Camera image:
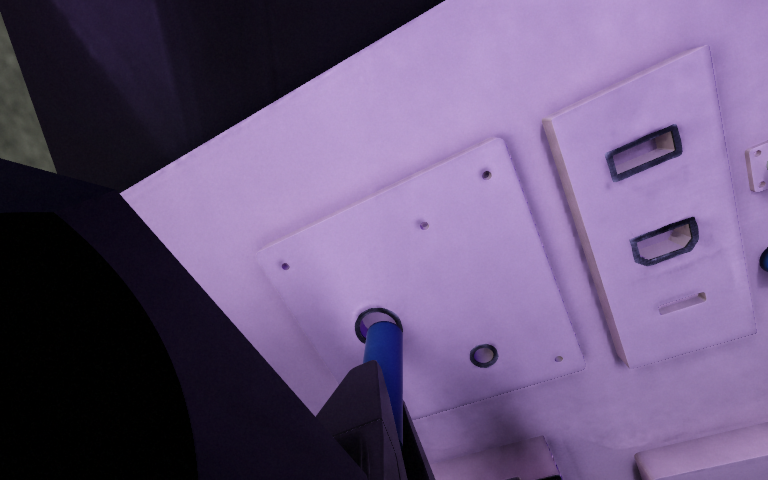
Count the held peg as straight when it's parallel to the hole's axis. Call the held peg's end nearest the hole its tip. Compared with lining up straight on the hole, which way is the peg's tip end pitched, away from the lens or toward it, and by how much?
Toward the lens, 6°
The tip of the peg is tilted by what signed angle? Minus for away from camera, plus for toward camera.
+6°
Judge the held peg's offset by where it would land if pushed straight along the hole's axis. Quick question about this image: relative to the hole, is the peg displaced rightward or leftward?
It's displaced rightward.
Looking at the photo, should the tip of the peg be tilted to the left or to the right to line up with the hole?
To the right.
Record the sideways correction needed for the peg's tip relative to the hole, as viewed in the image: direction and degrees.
Right, 2°
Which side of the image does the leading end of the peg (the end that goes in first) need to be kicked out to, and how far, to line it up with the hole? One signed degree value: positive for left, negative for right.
-2°
